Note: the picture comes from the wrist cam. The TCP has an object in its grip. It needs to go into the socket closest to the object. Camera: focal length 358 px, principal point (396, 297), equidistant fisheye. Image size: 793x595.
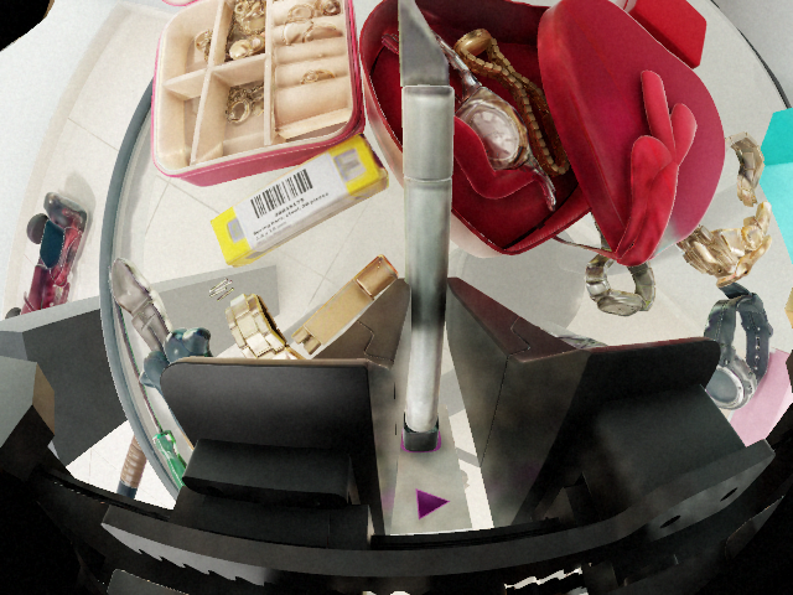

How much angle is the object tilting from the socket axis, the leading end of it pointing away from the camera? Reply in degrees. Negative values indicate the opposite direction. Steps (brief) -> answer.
Leading end at (420, 440)
50 mm back along its center line: (423, 354)
If it were straight, that would be at (424, 345)
The difference has a component of 8.7 px towards the camera
At about 1.61 px/mm, that's 8.7 / 1.61 = 5.4 mm
Its rear end leans asin(5.4 / 50) = 6° that way, so its leading end points away from the camera
Answer: 6
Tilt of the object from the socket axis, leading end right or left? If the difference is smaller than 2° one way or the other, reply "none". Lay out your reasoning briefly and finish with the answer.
Leading end at (420, 440)
50 mm back along its center line: (423, 354)
If it were straight, that would be at (424, 345)
The difference has a component of 0.1 px left
At about 2.88 px/mm, that's 0.1 / 2.88 = 0.0 mm
Its rear end leans asin(0.0 / 50) = 0° that way
Answer: none
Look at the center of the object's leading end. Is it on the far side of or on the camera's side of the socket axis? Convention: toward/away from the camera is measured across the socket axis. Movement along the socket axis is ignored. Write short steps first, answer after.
Leading end at (420, 440), socket at (420, 438)
Gap along the axis ≈ 0.9 mm
Pushed straight in, it lands at (420, 441)
Its miss has a component of 3.3 px towards the camera
Scale that way ≈ 1.66 px/mm
Offset = 3.3 / 1.66 = 2.0 mm
Answer: Camera's side
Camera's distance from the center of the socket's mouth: 16.2 cm
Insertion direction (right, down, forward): [0.01, 0.90, 0.43]
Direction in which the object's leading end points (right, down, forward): [0.02, 0.85, 0.53]
